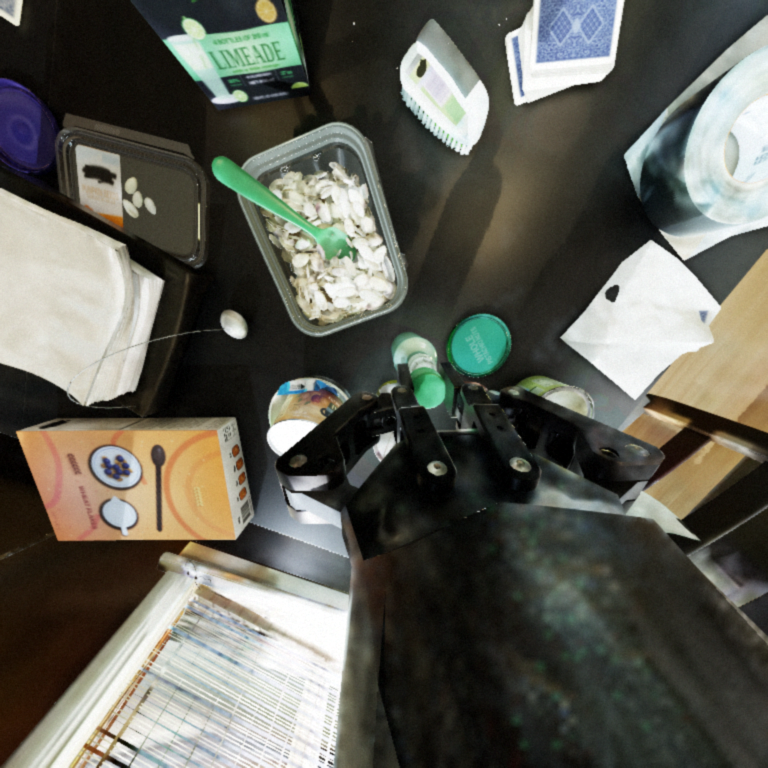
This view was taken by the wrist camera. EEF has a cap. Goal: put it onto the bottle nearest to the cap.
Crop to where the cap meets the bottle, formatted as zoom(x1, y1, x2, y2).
zoom(370, 330, 470, 430)
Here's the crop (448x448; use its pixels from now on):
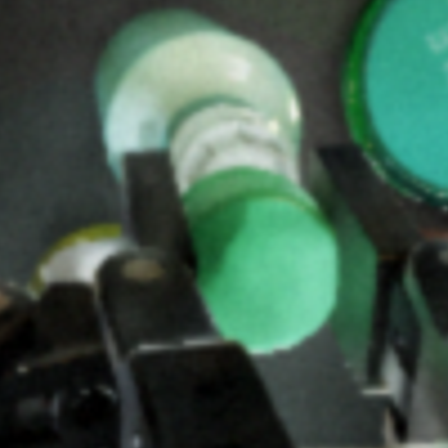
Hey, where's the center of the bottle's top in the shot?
x=248, y=196
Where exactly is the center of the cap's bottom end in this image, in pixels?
x=239, y=240
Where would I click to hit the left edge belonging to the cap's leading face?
x=163, y=240
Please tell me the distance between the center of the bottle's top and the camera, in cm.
20.2 cm
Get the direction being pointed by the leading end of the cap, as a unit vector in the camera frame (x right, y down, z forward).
[0.00, -0.25, 0.97]
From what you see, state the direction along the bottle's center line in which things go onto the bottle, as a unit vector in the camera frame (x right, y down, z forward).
[0.00, -0.27, 0.96]
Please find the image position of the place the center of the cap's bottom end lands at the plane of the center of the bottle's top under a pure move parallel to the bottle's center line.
x=216, y=200
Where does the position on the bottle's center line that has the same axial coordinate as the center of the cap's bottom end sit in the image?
x=276, y=235
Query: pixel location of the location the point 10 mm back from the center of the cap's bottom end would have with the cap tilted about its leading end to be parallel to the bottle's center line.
x=249, y=258
